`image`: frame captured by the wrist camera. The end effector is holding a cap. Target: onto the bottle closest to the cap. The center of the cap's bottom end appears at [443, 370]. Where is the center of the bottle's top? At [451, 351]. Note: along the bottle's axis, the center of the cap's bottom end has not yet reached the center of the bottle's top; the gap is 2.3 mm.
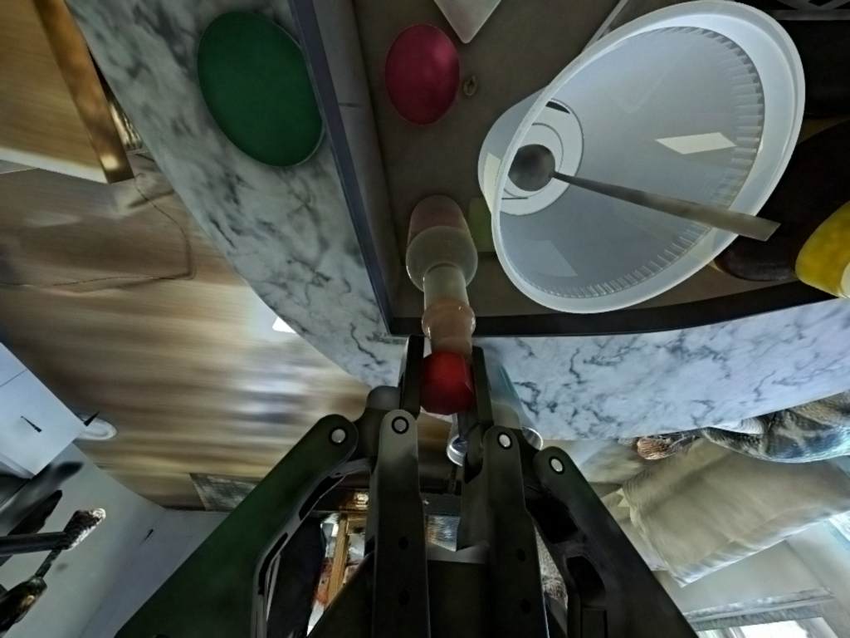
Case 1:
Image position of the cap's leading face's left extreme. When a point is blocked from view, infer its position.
[416, 372]
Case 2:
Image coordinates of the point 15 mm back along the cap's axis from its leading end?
[445, 398]
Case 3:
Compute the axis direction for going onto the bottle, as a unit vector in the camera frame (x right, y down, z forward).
[0.00, -0.61, 0.79]
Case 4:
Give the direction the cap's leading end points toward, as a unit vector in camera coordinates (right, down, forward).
[0.00, -0.60, 0.80]
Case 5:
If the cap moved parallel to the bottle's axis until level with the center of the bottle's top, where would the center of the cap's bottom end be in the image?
[443, 366]
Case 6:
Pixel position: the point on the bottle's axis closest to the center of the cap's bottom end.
[452, 355]
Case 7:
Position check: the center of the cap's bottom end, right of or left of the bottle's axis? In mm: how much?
left, 4.4 mm
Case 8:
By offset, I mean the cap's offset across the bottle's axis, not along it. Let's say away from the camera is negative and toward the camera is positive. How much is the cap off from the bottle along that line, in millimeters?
-9.1 mm
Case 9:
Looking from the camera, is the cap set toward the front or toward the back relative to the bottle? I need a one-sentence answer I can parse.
It is set toward the back.
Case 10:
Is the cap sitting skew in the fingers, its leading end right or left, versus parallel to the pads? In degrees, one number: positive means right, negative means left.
0
